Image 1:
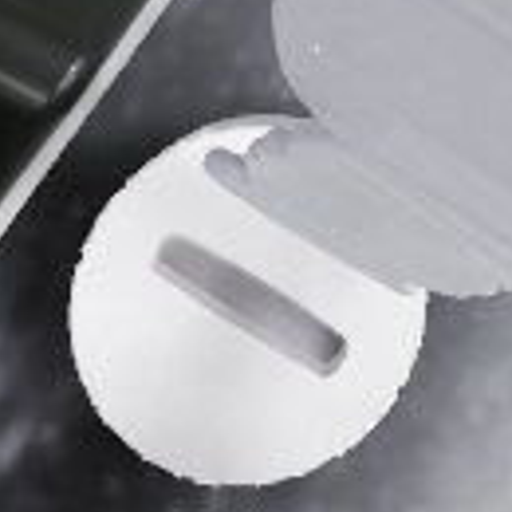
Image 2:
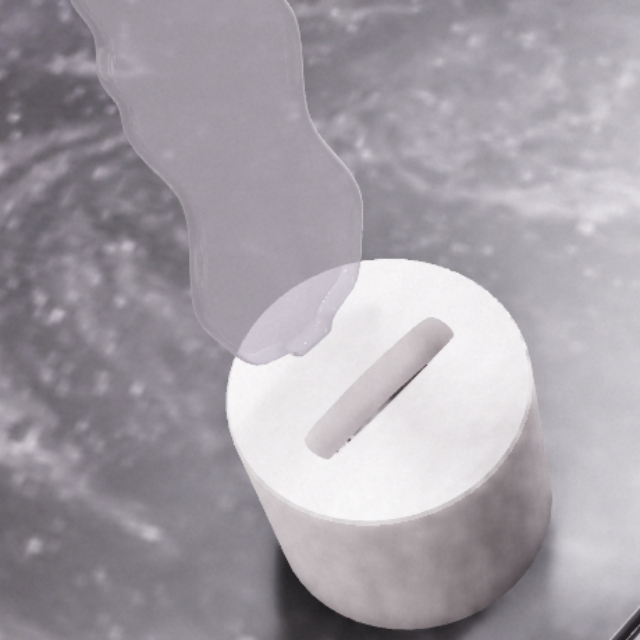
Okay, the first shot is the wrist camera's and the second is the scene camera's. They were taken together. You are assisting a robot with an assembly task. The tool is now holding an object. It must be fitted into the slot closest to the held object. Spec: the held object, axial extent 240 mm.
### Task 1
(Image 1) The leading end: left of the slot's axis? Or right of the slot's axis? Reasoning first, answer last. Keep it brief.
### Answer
Leading end at (292, 218), slot at (250, 304)
Gap along the axis ≈ 1.2 mm
Pushed straight in, it lands at (292, 217)
Its miss has a component of 38.6 px right
Scale that way ≈ 8.53 px/mm
Offset = 38.6 / 8.53 = 4.5 mm
So: right
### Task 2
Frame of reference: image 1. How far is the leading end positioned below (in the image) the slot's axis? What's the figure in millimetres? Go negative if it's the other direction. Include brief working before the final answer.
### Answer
Leading end at (292, 218), slot at (250, 304)
Gap along the axis ≈ 1.2 mm
Pushed straight in, it lands at (292, 217)
Its miss has a component of 85.7 px up in the image
Scale that way ≈ 8.63 px/mm
Offset = 85.7 / 8.63 = 9.9 mm
So: -9.9
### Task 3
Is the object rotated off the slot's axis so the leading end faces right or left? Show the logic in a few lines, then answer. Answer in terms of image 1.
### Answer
Leading end at (292, 218)
50 mm back along its center line: (375, 207)
If it were straight, that would be at (286, 271)
The difference has a component of 87.8 px right
At about 10.87 px/mm, that's 87.8 / 10.87 = 8.1 mm
Its tail end leans asin(8.1 / 50) = 9° that way, so its leading end points left
So: left
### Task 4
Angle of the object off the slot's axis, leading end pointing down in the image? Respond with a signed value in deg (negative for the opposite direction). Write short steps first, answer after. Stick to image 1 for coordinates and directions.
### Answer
Leading end at (292, 218)
50 mm back along its center line: (375, 207)
If it were straight, that would be at (286, 271)
The difference has a component of 61.2 px up in the image
At about 11.03 px/mm, that's 61.2 / 11.03 = 5.5 mm
Its tail end leans asin(5.5 / 50) = 6° that way, so its leading end points down in the image
So: 6
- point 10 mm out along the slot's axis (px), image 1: (248, 316)
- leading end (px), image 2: (311, 345)
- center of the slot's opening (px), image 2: (378, 386)
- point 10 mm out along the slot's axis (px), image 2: (366, 346)
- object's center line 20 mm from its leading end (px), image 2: (270, 239)
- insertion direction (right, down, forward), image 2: [0.03, 0.39, 0.92]
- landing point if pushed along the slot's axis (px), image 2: (313, 350)
